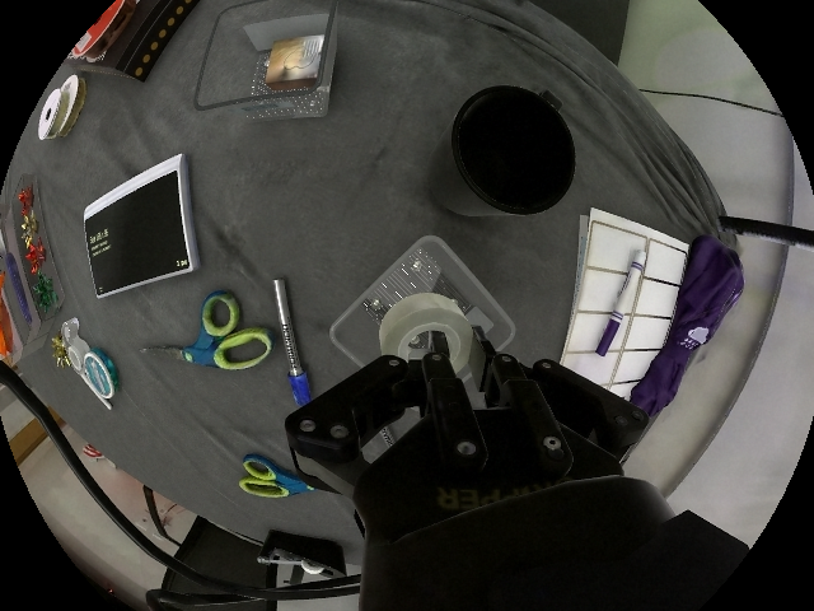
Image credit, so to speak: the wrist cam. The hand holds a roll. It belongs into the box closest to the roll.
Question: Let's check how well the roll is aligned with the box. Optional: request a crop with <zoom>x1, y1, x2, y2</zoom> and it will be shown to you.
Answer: <zoom>200, 110, 510, 420</zoom>
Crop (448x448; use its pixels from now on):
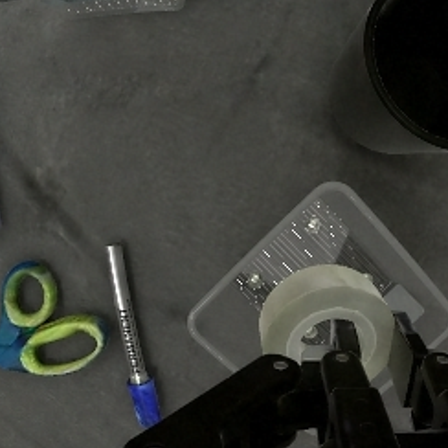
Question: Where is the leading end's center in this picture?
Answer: (325, 320)
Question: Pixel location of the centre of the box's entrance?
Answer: (328, 324)
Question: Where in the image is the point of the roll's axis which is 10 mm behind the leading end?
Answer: (330, 333)
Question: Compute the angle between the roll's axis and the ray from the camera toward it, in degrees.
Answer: 34
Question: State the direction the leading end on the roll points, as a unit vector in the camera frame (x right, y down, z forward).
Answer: [-0.14, -0.45, 0.88]
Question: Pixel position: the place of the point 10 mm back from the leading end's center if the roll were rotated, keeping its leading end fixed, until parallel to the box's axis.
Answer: (328, 330)
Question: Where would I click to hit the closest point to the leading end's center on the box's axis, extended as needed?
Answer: (334, 342)
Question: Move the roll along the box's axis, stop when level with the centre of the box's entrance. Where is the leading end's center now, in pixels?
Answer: (319, 304)
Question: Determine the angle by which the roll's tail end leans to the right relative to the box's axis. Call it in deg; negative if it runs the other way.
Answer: 0
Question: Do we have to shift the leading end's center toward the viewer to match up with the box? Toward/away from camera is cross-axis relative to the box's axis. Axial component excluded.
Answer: no
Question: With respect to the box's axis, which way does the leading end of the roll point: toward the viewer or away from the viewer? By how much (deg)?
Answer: 11 deg toward
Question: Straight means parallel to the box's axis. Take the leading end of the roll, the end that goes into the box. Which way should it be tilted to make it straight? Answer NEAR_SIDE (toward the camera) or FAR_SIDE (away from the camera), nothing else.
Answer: FAR_SIDE
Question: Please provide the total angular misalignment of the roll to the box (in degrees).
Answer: 11
